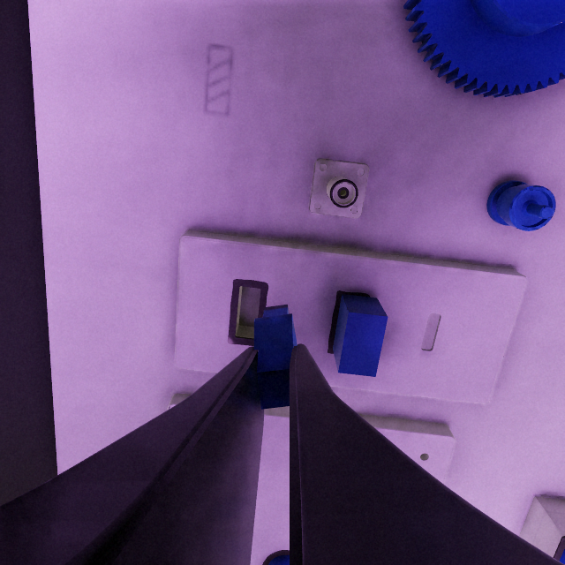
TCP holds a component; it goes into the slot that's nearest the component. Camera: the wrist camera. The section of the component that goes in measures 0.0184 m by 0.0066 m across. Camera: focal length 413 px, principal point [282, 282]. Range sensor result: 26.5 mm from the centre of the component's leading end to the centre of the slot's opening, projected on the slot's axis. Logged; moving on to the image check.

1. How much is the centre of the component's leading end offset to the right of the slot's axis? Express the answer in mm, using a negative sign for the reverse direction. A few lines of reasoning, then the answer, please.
Leading end at [281, 335], slot at [247, 313]
Gap along the axis ≈ 26.5 mm
Pushed straight in, it lands at [283, 302]
Its miss has a component of 33.2 px right
Scale that way ≈ 2.9 px/mm
Offset = 33.2 / 2.9 = 11.4 mm
Answer: 11.4
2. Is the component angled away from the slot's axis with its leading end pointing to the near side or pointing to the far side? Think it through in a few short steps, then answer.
Leading end at [281, 335]
20 mm back along its center line: [278, 374]
If it were straight, that would be at [278, 371]
The difference has a component of 3.0 px to the far side
At about 3.74 px/mm, that's 3.0 / 3.74 = 0.8 mm
Its rear end leans asin(0.8 / 20) = 2° that way, so its leading end points to the near side
Answer: Near side
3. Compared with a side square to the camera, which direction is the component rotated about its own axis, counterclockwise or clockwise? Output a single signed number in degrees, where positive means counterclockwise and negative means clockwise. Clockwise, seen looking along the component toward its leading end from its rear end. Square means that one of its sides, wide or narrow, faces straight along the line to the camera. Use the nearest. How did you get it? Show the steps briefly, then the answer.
Across its leading end, its midline runs from [269, 336] to [292, 334]
Square to the camera, that would run from [269, 334] to [292, 336]
So it's rolled about 13° counterclockwise
Answer: 13
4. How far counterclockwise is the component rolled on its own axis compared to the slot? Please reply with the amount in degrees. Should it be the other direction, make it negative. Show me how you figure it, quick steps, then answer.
Across its leading end, its midline runs from [269, 336] to [292, 334]
Matched to the slot, that would run from [269, 334] to [292, 336]
So it's rolled about 16° counterclockwise
Answer: 16
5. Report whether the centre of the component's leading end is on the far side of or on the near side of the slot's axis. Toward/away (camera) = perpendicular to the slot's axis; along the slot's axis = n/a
Near side
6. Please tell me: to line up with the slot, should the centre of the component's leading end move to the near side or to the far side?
Far side
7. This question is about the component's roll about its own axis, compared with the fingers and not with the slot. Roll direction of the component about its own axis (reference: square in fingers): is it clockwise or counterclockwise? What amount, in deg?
4° counterclockwise
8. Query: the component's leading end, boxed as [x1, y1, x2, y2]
[264, 304, 297, 364]
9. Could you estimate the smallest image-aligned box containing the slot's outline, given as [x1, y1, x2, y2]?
[234, 285, 261, 340]
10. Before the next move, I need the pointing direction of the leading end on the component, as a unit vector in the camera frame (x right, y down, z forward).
[0.03, -0.34, 0.94]
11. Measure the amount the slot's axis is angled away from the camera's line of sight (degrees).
23
